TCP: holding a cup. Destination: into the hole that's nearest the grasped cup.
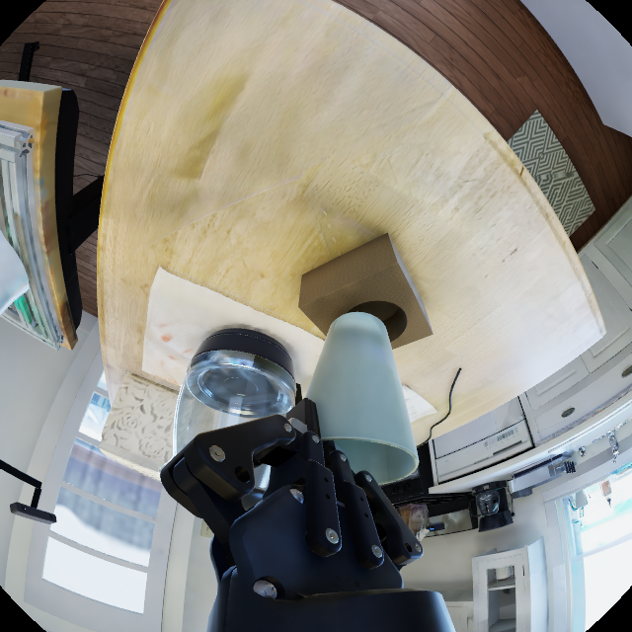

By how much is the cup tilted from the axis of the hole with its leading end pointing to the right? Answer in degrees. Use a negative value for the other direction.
+4
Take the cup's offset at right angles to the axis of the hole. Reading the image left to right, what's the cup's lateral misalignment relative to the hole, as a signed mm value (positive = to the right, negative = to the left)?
-16.6 mm
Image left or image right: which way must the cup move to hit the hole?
Image right
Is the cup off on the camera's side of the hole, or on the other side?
the camera's side
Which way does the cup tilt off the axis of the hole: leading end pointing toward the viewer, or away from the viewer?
Away
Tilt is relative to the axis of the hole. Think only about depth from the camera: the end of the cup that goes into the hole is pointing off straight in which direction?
Away from the camera
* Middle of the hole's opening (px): (374, 325)
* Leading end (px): (357, 334)
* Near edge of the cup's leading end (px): (354, 311)
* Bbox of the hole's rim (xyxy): [340, 300, 407, 346]
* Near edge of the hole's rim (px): (372, 301)
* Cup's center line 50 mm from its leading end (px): (356, 376)
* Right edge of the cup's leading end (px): (387, 332)
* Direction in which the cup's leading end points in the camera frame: [0.13, -0.63, 0.77]
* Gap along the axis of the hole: 18.4 mm
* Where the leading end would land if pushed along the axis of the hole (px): (356, 319)
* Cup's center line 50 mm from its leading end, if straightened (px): (361, 380)
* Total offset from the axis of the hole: 20.0 mm
